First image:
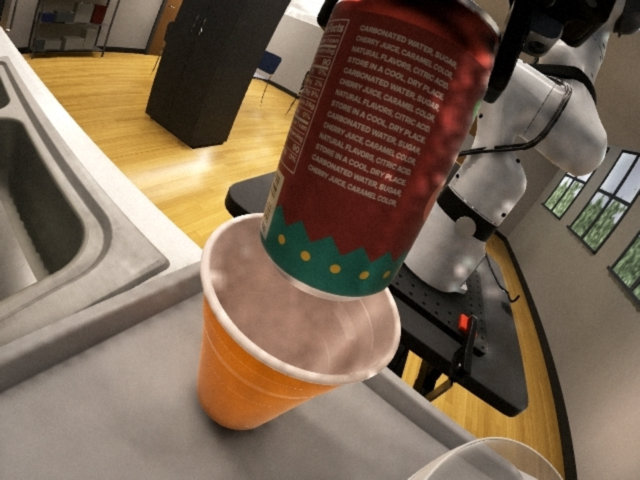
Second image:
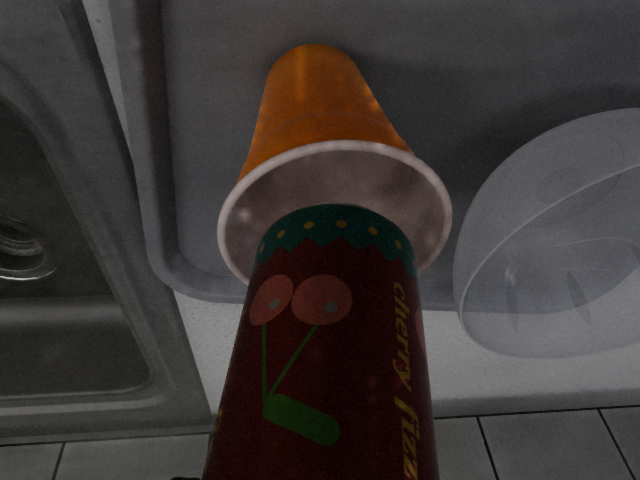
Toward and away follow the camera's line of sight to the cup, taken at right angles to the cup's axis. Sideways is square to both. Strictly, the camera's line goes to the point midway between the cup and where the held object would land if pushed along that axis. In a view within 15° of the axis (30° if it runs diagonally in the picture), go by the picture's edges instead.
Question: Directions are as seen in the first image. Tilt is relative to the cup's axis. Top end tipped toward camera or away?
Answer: away
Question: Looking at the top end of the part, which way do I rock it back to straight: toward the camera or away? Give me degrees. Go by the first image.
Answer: Toward the camera, 2°
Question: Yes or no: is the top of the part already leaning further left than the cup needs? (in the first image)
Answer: yes
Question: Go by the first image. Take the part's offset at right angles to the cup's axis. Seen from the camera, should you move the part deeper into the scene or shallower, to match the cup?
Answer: Shallower
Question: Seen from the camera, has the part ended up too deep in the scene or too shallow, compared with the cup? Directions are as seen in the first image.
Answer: Too deep
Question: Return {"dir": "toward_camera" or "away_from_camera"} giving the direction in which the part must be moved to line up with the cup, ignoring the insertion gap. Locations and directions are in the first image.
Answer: {"dir": "toward_camera"}
